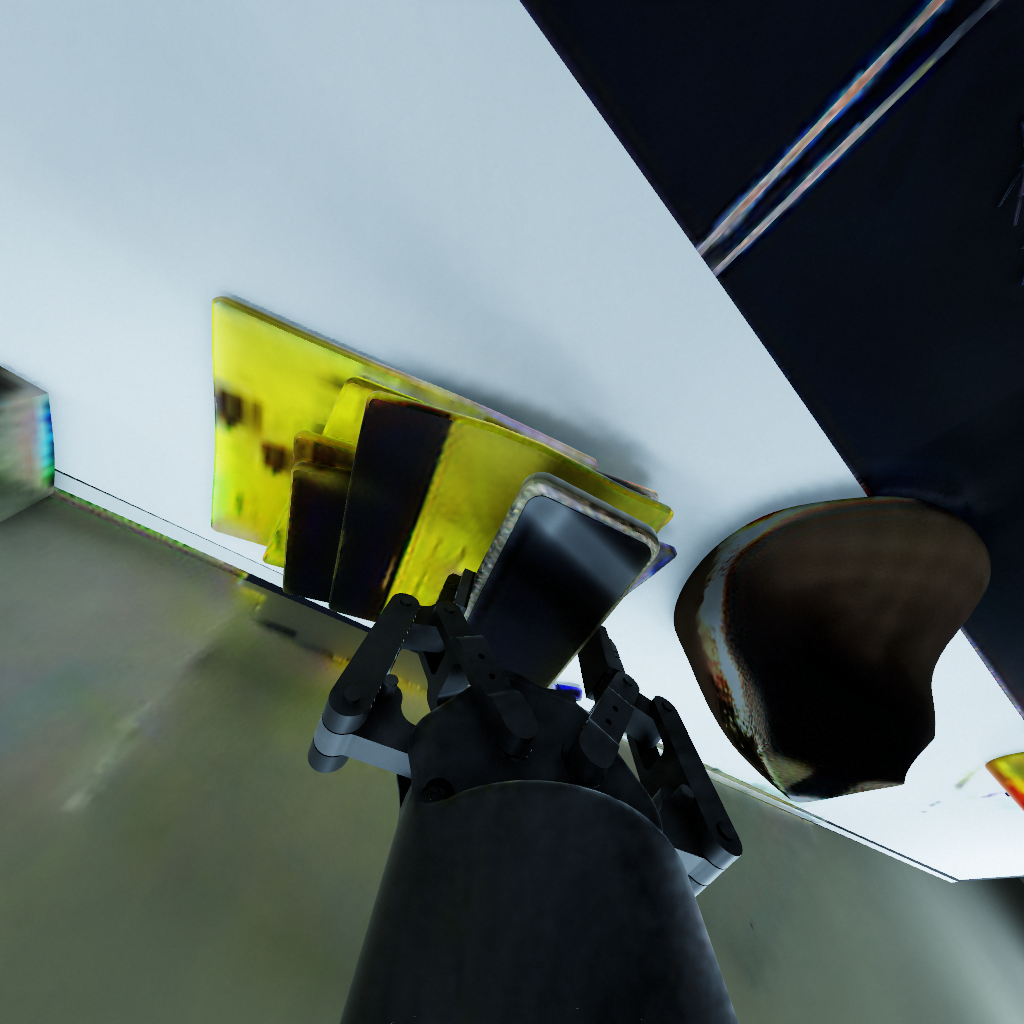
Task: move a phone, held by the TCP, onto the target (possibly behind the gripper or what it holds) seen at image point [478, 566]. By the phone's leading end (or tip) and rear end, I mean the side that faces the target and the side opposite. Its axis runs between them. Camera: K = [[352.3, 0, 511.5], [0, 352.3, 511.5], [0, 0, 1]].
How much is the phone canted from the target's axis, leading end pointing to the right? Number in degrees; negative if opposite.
5
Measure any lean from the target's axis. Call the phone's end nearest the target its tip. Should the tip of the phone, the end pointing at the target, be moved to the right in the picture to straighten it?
No
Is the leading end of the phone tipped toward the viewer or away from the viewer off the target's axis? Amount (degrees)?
away, 10 degrees
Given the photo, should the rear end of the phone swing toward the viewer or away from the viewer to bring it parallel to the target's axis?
away
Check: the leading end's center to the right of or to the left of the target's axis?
right
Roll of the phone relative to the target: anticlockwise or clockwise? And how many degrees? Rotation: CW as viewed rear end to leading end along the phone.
0 degrees
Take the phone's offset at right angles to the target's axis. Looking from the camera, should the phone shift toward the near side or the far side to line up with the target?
Far side
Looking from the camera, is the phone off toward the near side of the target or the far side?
Near side
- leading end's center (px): (530, 606)
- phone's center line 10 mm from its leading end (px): (529, 619)
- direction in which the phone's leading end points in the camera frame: [0.10, -0.46, 0.88]
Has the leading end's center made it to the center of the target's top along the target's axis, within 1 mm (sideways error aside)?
no
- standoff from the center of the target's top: 31.4 mm
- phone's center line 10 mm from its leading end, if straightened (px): (530, 621)
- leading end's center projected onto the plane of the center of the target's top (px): (529, 567)
